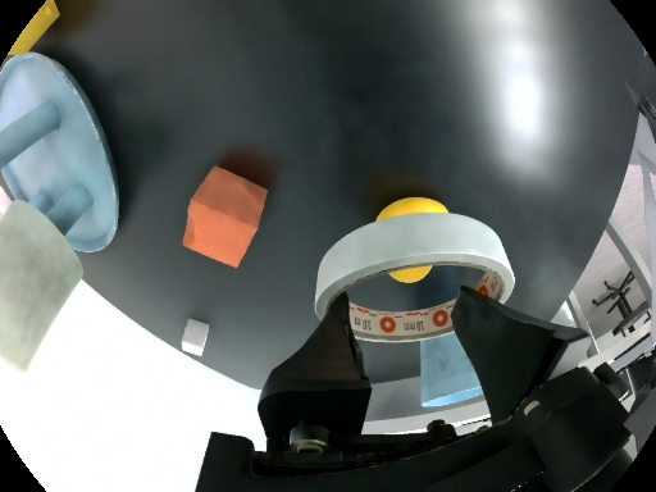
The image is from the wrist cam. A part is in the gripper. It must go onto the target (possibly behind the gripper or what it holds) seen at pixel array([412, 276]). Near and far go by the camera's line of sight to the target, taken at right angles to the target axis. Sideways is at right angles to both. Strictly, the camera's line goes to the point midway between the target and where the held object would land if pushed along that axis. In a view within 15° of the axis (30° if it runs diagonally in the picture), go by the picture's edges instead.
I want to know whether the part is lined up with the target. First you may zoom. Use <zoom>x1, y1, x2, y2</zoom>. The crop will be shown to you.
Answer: <zoom>240, 120, 520, 400</zoom>
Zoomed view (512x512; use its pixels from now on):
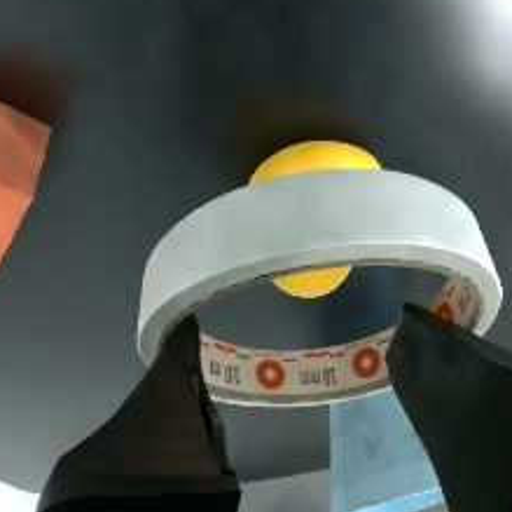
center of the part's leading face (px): (315, 289)
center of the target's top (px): (316, 285)
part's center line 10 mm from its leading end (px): (319, 324)
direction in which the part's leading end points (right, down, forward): [0.06, -0.78, 0.62]
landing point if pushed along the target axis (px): (311, 272)
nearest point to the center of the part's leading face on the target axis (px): (320, 302)
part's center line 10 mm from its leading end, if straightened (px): (322, 322)
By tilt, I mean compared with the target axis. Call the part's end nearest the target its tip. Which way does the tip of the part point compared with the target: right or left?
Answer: Right
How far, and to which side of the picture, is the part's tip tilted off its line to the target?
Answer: 5° to the right
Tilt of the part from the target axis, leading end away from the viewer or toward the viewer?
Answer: toward
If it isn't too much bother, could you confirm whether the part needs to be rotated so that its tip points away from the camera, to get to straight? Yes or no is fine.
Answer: Yes
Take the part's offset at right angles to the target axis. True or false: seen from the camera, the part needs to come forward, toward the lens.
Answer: False
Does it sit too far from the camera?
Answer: No.
